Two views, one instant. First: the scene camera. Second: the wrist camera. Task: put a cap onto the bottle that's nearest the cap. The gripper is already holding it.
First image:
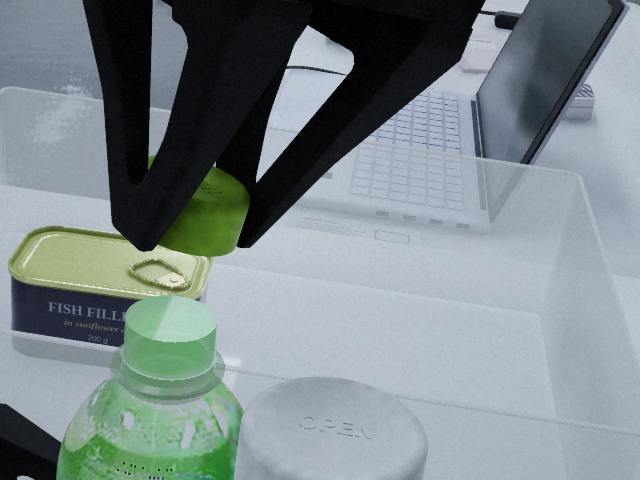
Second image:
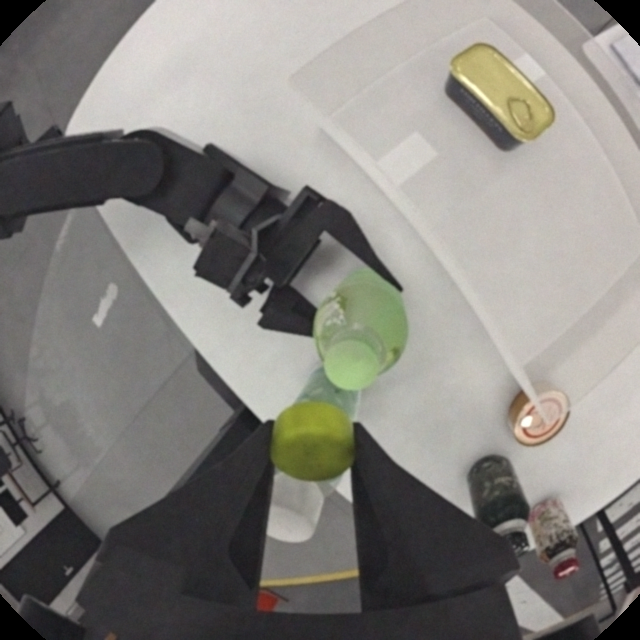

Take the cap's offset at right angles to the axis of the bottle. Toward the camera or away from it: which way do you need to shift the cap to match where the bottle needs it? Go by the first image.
Away
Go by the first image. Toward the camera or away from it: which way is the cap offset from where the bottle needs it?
Toward
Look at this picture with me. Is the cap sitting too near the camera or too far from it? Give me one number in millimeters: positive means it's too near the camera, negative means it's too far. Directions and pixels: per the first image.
+15.6 mm
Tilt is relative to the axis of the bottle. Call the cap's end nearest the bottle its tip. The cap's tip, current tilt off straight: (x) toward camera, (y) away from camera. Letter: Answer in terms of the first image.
x
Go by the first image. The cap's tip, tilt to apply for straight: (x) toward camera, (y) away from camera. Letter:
y
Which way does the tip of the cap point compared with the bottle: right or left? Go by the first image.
Left
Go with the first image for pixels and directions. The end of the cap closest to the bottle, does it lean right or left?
It leans left.
